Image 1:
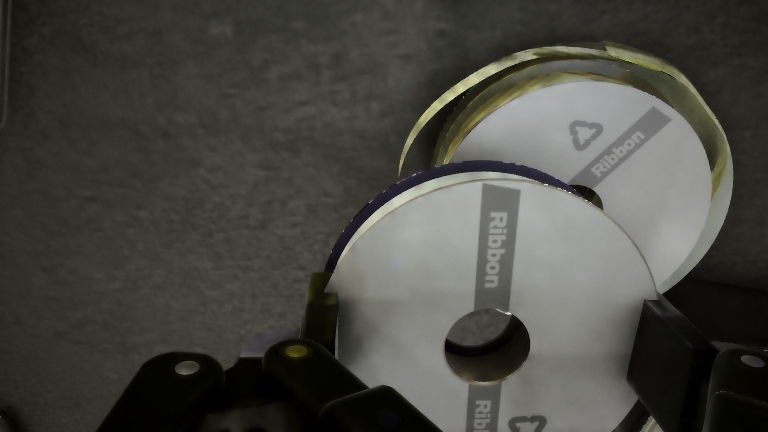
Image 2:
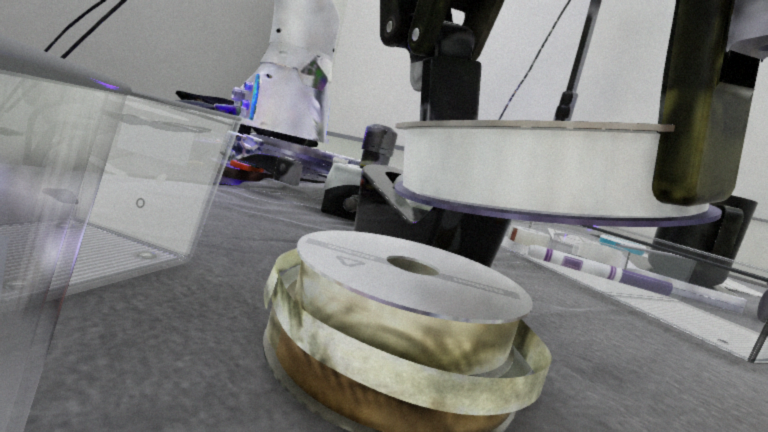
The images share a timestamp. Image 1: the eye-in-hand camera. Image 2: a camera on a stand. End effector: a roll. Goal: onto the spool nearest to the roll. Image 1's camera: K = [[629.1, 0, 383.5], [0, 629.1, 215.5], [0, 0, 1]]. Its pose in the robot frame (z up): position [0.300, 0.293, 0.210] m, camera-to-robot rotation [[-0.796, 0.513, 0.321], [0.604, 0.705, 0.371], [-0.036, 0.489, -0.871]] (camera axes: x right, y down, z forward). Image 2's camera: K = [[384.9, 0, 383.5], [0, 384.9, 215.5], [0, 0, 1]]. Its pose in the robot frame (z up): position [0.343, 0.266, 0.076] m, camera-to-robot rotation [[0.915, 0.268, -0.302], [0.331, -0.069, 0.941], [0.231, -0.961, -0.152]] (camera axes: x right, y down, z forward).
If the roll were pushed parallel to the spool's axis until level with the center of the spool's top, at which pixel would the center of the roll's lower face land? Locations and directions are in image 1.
(463, 244)
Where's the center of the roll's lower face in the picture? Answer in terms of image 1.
(472, 310)
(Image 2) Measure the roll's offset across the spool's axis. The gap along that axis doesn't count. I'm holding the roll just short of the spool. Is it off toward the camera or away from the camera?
It's off toward the camera.
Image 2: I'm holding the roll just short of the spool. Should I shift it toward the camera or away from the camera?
I should shift it away from the camera.
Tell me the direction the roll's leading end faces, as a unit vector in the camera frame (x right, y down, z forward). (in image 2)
[-0.04, 0.98, 0.20]
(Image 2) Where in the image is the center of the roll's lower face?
(535, 196)
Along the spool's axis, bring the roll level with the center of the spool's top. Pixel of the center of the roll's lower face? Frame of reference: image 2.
(503, 302)
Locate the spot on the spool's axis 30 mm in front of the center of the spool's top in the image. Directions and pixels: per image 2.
(434, 182)
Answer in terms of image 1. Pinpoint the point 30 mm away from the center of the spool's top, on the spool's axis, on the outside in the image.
(595, 269)
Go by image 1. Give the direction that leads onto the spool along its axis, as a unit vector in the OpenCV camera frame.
[0.04, -0.49, 0.87]
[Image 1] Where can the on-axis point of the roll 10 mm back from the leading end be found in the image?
(479, 328)
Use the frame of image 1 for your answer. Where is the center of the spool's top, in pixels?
(570, 214)
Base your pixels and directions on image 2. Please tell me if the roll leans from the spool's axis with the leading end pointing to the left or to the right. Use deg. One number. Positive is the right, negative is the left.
+10
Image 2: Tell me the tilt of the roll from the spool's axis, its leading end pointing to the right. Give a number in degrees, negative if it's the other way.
+10
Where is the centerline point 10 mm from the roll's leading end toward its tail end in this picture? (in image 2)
(539, 162)
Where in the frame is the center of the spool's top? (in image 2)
(413, 264)
